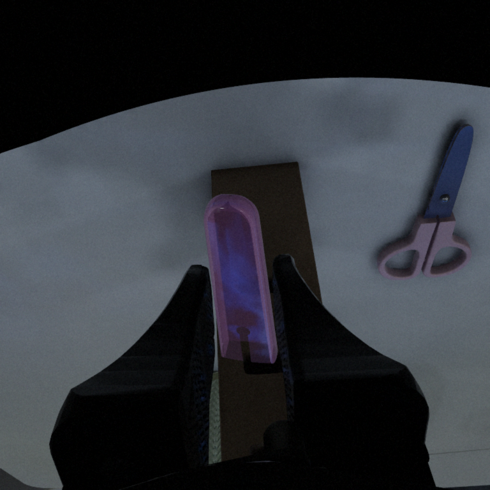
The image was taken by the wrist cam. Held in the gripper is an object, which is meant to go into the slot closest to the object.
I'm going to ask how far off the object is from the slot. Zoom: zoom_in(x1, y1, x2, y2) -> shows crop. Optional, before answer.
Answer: zoom_in(130, 230, 390, 490)
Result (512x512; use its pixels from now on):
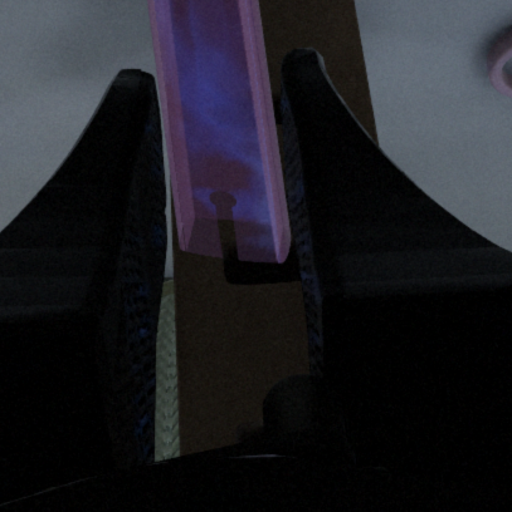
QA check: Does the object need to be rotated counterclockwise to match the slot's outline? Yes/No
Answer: Yes
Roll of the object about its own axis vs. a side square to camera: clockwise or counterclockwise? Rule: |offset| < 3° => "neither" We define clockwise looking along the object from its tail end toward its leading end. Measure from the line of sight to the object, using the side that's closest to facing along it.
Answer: Clockwise
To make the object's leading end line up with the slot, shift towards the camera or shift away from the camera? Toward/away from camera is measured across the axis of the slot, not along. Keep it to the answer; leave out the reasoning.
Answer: Away
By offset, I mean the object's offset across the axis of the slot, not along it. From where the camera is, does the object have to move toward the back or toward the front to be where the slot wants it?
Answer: back
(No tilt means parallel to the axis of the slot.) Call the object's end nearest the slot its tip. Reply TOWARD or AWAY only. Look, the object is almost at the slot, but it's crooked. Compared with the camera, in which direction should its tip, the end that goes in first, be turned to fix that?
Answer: AWAY
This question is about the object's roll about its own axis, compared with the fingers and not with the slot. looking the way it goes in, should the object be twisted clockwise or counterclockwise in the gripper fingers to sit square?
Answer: counterclockwise
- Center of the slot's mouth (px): (280, 257)
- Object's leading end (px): (235, 239)
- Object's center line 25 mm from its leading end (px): (223, 150)
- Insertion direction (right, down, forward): [0.08, 0.61, 0.79]
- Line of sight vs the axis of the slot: 25.9°
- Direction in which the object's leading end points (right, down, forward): [0.08, 0.69, 0.72]
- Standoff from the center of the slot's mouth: 16 mm
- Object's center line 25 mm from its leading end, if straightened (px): (223, 165)
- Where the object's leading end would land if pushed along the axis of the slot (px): (241, 279)
